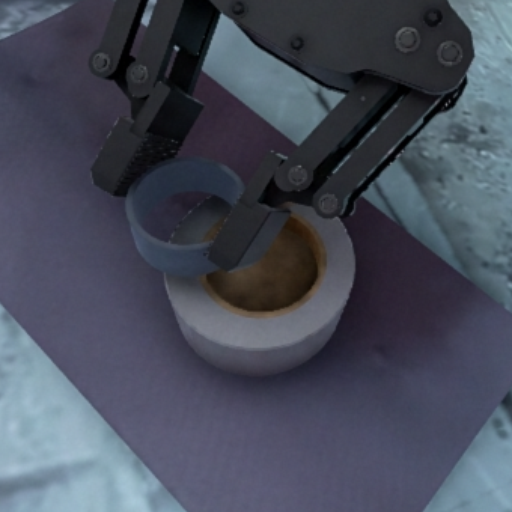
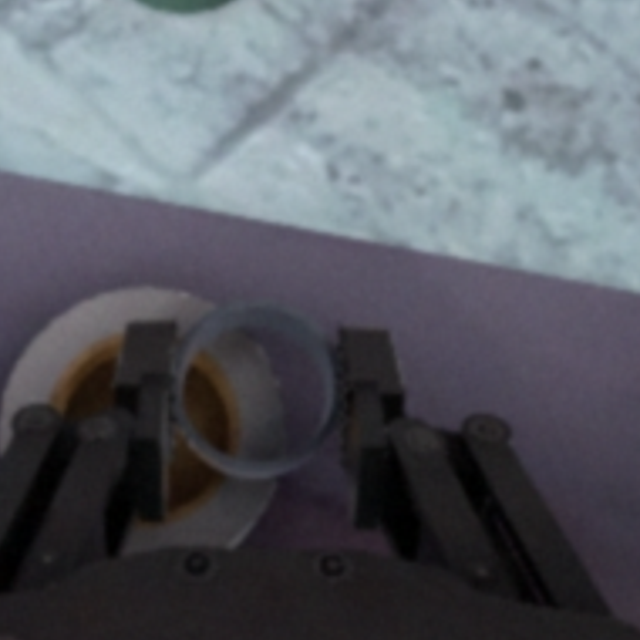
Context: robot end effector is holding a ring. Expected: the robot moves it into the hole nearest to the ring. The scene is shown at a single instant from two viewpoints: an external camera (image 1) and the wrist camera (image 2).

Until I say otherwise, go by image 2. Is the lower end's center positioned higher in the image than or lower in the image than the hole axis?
Higher
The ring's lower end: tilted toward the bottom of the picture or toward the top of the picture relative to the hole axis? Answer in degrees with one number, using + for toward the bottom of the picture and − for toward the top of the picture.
-2
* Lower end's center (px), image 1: (192, 229)
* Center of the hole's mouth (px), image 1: (264, 258)
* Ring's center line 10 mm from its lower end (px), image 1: (190, 209)
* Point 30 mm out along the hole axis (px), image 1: (265, 201)
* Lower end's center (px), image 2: (253, 395)
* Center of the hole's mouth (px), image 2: (142, 425)
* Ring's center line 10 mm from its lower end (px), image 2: (255, 386)
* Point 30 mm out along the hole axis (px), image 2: (131, 393)
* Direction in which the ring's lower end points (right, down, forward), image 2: [0.01, 0.31, 0.95]
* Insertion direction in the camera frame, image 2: [0.00, 0.35, 0.94]
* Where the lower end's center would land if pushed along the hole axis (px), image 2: (253, 399)
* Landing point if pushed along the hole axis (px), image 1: (193, 234)
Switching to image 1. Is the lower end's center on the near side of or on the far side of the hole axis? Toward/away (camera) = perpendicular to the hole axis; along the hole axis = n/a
Far side
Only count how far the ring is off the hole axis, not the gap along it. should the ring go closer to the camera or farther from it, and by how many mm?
closer to the camera, 10.1 mm
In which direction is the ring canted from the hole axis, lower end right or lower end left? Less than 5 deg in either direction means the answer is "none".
none
